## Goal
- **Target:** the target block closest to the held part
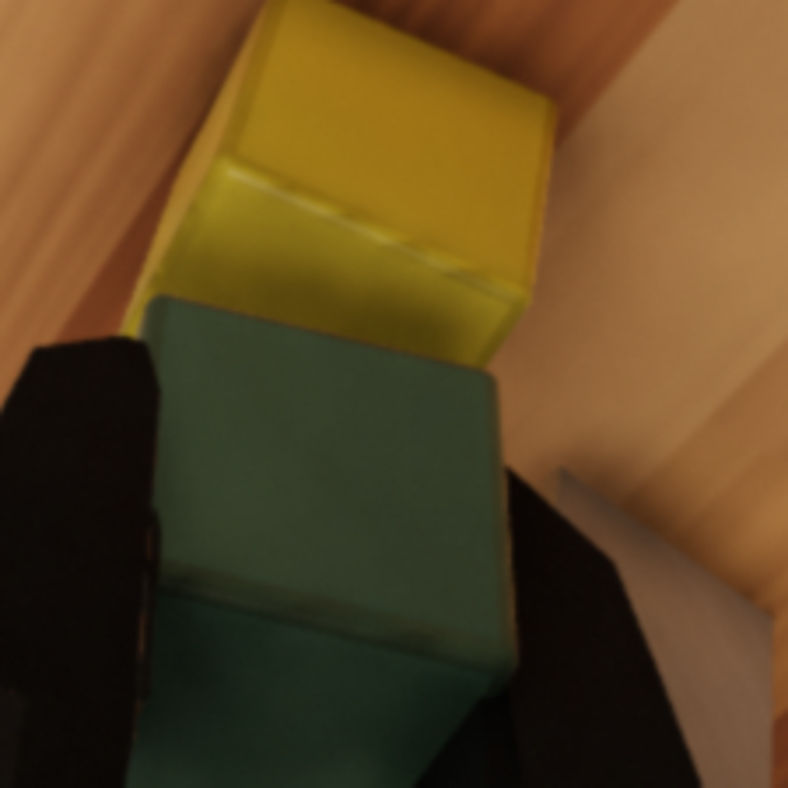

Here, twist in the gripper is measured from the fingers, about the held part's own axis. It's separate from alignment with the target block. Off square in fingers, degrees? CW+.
-8°
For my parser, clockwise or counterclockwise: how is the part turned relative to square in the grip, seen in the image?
counterclockwise
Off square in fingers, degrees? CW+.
-8°
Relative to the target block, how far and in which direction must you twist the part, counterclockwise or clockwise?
Twist it 8° clockwise.
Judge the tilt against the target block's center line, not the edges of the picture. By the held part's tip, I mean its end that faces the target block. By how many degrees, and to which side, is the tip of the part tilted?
8° to the left
